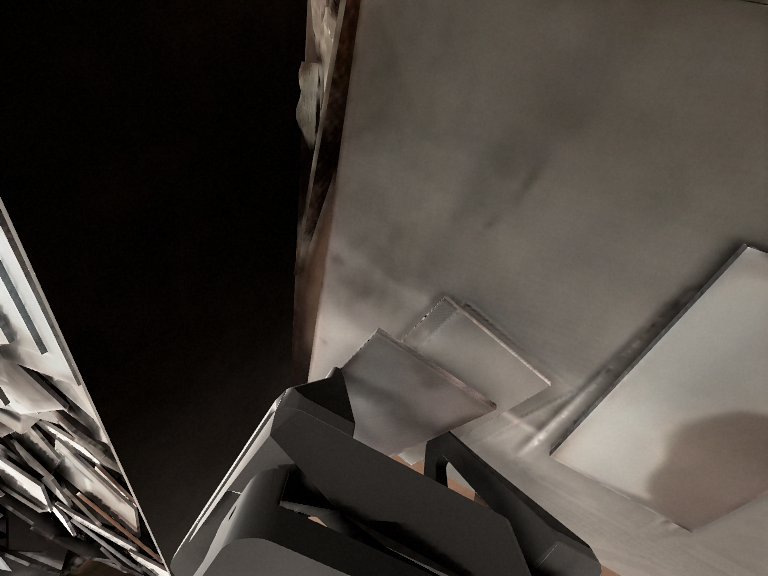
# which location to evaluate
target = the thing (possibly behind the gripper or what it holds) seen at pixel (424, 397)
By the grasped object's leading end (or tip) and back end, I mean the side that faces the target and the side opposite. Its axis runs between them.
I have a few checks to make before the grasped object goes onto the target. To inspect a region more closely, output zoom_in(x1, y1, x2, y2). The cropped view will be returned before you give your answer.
zoom_in(280, 120, 710, 550)
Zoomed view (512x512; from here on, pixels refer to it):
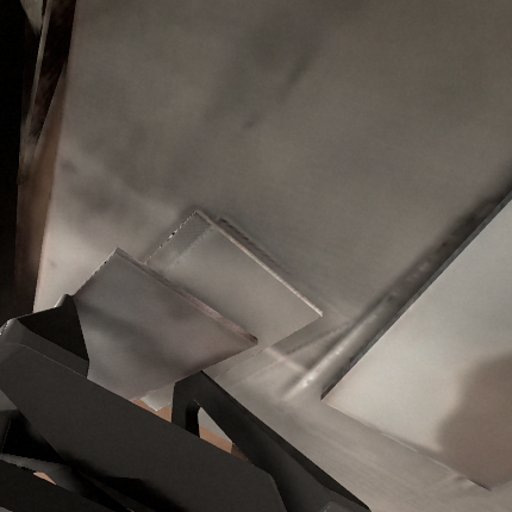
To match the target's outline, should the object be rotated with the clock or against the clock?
against
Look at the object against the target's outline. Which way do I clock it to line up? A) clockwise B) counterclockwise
B
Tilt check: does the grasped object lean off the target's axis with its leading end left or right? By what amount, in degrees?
9° left
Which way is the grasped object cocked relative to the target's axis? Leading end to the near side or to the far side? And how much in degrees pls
8° to the near side
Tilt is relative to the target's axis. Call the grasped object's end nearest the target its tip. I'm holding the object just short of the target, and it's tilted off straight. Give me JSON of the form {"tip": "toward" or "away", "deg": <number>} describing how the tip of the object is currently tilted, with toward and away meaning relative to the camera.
{"tip": "toward", "deg": 8}
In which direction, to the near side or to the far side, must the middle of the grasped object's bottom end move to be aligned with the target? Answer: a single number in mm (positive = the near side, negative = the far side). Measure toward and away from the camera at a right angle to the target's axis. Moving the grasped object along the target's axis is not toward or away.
+7.8
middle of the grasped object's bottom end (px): (113, 346)
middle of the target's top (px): (171, 329)
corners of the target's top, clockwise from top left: (195, 210), (324, 316), (155, 412), (70, 338)
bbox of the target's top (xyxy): [70, 210, 324, 412]
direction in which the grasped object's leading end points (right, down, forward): [0.30, -0.60, 0.74]
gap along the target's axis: 18.5 mm
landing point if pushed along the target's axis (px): (130, 318)
